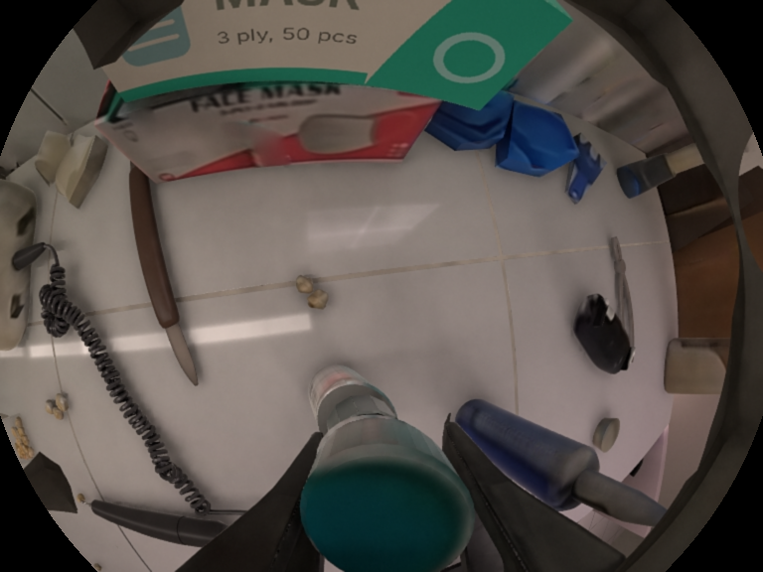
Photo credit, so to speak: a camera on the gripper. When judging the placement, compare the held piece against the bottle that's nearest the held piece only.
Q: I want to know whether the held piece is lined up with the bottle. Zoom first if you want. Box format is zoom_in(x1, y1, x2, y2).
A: zoom_in(240, 322, 490, 572)
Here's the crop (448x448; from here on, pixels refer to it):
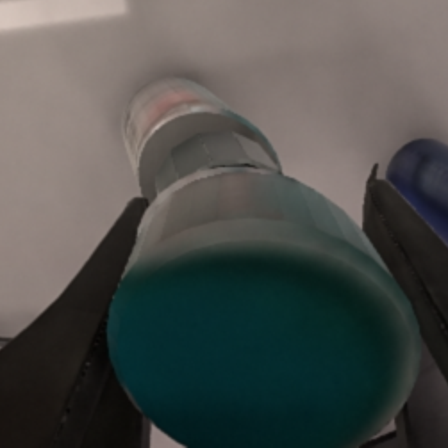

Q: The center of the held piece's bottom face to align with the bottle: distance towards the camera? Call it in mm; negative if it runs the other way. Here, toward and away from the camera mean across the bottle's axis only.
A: -5.6

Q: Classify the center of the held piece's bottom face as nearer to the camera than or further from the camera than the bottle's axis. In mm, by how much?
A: Nearer, 5.6 mm

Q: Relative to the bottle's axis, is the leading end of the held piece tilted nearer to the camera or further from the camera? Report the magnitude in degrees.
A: Further, 11°

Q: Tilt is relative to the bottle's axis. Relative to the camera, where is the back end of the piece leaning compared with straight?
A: Toward the camera

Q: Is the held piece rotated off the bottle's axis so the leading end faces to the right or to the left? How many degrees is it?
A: Right, 12°

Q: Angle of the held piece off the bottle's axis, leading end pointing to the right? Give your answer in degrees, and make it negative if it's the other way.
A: 12
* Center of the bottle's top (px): (232, 221)
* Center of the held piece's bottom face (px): (255, 289)
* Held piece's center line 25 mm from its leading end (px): (250, 388)
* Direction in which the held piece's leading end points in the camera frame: [0.03, 0.19, 0.98]
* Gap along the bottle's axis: 32.9 mm
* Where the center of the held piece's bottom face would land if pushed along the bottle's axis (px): (217, 203)
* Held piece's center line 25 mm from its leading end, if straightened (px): (309, 397)
